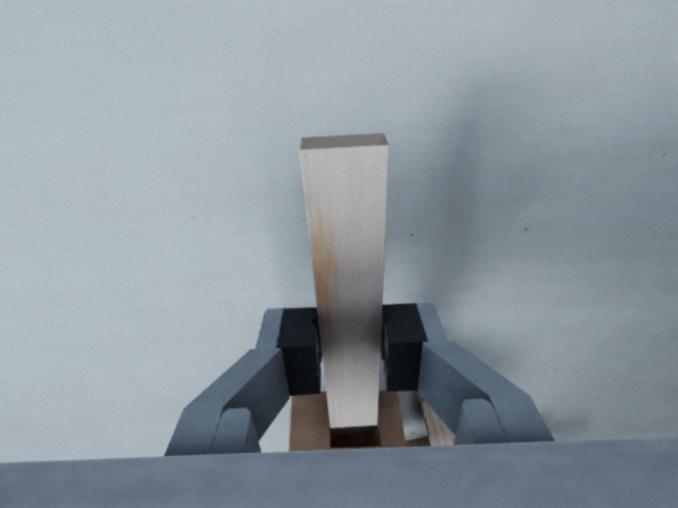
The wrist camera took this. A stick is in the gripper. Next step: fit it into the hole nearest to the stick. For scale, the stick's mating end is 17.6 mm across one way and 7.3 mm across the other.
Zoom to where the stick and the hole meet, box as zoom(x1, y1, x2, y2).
zoom(290, 310, 470, 490)
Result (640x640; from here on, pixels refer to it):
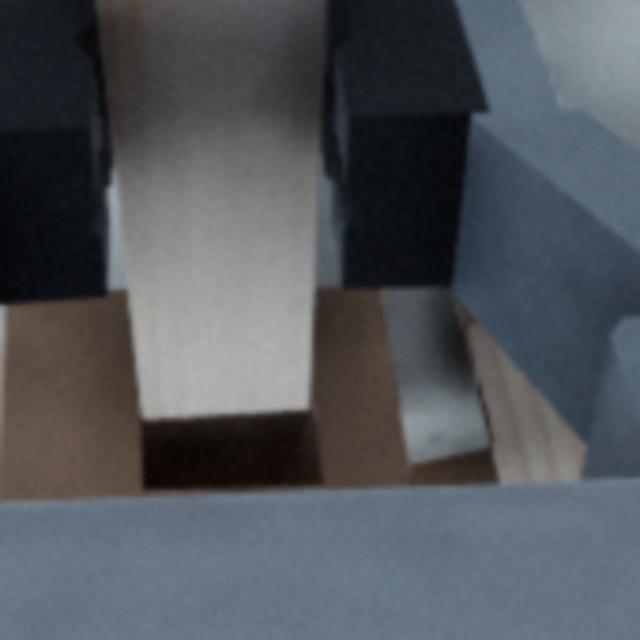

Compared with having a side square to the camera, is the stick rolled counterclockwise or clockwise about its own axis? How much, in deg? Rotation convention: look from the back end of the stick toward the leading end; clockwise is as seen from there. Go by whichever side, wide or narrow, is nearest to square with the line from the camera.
counterclockwise, 2°

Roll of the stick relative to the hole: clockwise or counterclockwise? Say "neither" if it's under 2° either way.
neither

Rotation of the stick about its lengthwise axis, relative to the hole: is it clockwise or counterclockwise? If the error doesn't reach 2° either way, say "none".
none

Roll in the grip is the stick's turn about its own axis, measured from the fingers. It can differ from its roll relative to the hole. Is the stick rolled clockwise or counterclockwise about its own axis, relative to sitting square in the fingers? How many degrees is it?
counterclockwise, 1°

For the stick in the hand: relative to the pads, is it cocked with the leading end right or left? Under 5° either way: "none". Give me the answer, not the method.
none

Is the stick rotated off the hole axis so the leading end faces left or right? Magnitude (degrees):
right, 8°

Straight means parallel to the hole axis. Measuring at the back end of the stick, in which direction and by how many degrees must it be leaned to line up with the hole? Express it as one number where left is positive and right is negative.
-8°

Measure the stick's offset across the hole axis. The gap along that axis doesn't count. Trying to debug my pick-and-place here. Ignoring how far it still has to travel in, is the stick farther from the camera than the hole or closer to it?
Farther

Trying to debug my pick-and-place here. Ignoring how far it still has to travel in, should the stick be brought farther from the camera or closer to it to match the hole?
Closer

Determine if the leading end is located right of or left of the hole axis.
left

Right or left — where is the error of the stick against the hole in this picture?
Left

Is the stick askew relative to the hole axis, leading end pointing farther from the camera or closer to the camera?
closer

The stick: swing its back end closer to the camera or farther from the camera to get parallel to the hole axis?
closer
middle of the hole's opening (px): (230, 444)
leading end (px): (223, 382)
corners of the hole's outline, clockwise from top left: (140, 404), (314, 400), (323, 485), (142, 490)
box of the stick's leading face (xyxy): [141, 345, 310, 420]
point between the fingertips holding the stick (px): (211, 34)
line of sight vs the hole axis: 19°
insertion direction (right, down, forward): [-0.07, 0.70, 0.71]
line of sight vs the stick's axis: 29°
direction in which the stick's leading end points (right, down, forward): [0.04, 0.80, 0.60]
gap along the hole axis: 1.6 mm
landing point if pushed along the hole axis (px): (222, 387)
